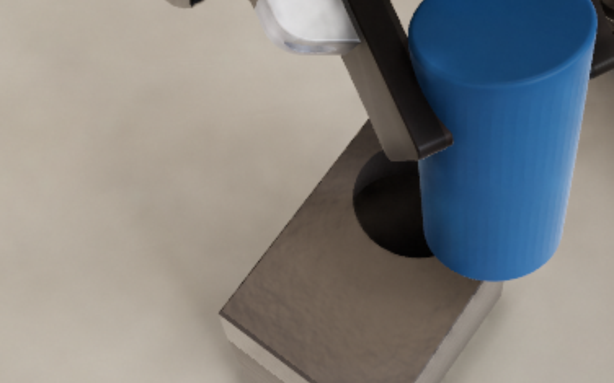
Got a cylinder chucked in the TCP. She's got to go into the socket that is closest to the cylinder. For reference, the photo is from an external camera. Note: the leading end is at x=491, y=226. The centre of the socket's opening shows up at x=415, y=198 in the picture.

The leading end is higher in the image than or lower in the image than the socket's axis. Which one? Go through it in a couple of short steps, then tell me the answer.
Leading end at x=491, y=226, socket at x=415, y=198
Gap along the axis ≈ 9.6 mm
Pushed straight in, it lands at x=480, y=239
Its miss has a component of 43.8 px toward the bottom of the picture
Scale that way ≈ 3.98 px/mm
Offset = 43.8 / 3.98 = 11.0 mm
Final answer: lower
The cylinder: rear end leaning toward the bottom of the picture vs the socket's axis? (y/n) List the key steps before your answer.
Leading end at x=491, y=226
50 mm back along its center line: x=497, y=66
If it were straight, that would be at x=570, y=129
The difference has a component of 74.9 px toward the top of the picture
At about 5.37 px/mm, that's 74.9 / 5.37 = 13.9 mm
Its rear end leans asin(13.9 / 50) = 16° that way, so its leading end points toward the bottom of the picture
Final answer: no
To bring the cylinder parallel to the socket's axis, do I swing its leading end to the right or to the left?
left
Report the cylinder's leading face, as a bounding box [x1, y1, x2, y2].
[423, 175, 561, 283]
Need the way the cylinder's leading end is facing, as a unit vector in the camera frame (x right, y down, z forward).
[0.28, 0.60, 0.75]
